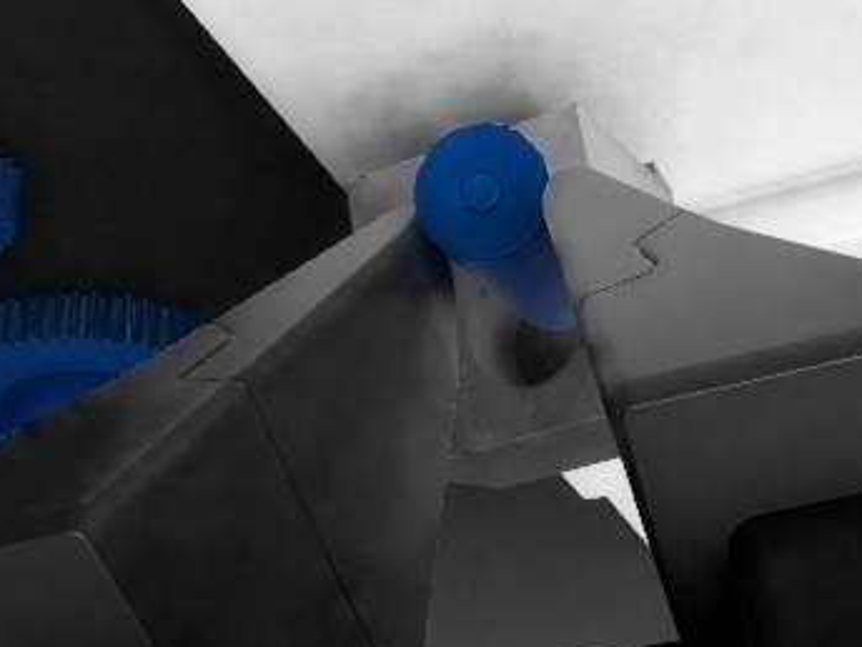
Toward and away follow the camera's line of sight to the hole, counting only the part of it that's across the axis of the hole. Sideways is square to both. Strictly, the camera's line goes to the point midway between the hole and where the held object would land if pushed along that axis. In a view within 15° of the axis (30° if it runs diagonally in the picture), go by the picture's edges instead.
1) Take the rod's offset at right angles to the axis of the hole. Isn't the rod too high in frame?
Yes
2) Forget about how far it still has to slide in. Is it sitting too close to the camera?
Yes
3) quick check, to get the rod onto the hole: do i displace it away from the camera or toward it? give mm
away from the camera, 2.2 mm
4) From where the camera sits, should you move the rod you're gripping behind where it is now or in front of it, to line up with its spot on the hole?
Behind
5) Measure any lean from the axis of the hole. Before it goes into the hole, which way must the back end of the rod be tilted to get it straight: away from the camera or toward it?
The back end must be tilted 11° away from the camera.
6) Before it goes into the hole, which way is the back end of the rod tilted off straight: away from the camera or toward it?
The back end is tilted 11° toward the camera.
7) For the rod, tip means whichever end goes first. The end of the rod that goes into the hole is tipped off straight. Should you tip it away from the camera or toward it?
toward
